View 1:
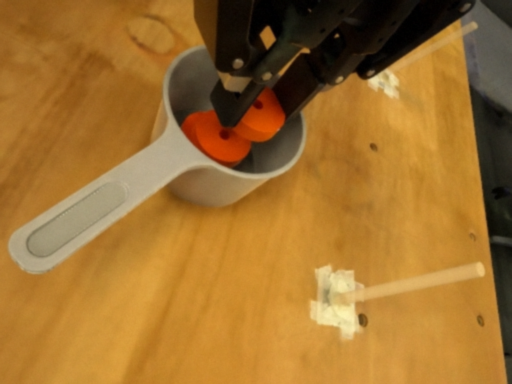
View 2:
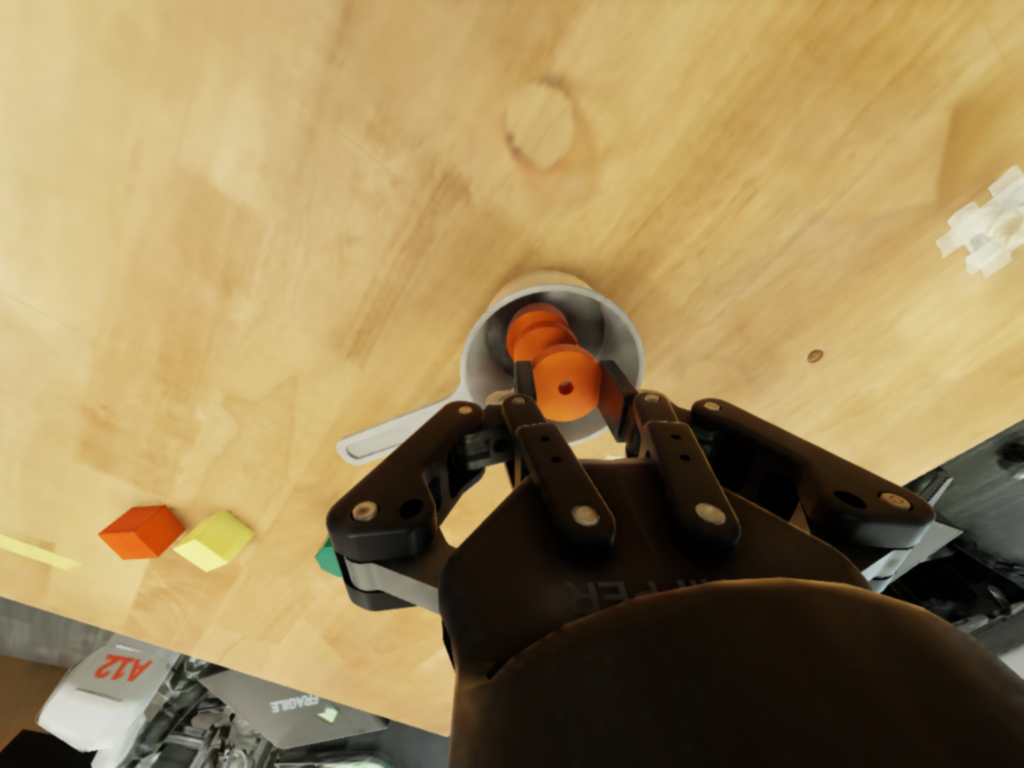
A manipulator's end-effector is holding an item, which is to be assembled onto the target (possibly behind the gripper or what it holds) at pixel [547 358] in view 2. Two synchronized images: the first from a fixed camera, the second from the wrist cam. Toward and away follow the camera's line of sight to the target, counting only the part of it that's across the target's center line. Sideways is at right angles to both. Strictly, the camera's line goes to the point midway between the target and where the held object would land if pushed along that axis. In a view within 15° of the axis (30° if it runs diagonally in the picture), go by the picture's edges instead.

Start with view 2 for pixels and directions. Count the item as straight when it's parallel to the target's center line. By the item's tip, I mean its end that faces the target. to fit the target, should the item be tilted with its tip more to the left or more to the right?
right
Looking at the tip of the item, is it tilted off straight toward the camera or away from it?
Away
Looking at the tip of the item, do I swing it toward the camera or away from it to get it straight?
Toward
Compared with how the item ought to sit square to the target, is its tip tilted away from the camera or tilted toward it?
Away from the camera
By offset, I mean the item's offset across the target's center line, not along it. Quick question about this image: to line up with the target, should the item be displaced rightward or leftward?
It should be displaced leftward.
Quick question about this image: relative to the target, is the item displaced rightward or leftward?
It's displaced rightward.
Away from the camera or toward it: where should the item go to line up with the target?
Toward it
